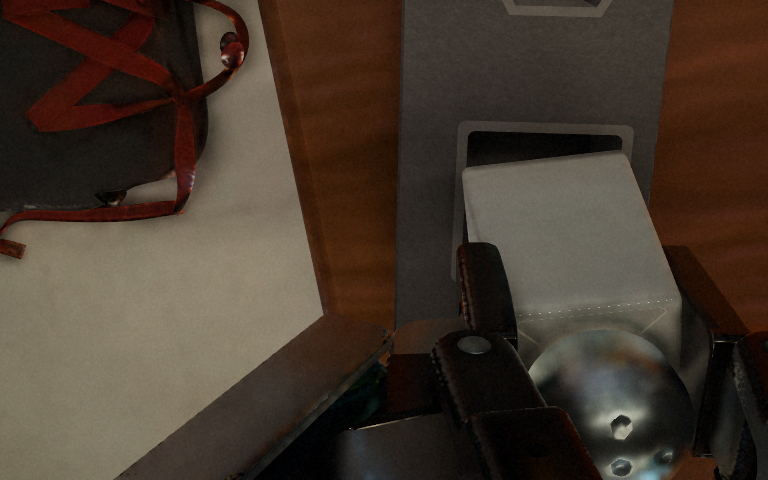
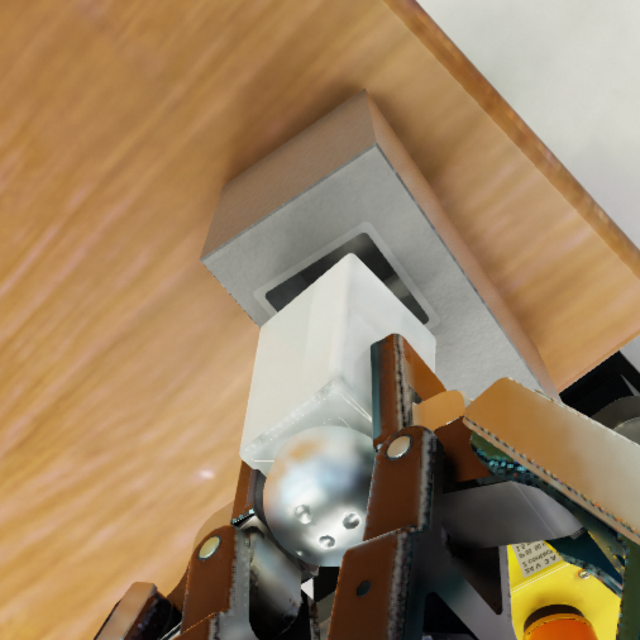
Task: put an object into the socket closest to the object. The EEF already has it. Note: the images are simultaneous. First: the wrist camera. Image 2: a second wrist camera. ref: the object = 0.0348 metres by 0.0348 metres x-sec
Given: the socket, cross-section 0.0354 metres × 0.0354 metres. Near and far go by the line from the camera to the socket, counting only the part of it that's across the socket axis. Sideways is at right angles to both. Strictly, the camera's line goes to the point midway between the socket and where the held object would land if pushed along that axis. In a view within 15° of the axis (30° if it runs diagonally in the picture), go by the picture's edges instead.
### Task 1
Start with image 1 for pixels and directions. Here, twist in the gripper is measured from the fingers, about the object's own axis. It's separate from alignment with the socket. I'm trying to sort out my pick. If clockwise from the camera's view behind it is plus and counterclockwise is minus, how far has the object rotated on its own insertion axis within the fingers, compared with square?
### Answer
-7.3°
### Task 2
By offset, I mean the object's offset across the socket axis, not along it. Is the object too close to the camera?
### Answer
No.
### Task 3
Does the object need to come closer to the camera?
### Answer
Yes.
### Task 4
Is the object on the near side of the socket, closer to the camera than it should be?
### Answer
No
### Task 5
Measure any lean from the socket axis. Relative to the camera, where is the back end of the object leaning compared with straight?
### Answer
Away from the camera
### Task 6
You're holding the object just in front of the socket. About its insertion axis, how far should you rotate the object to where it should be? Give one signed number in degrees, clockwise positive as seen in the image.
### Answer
+8.6°
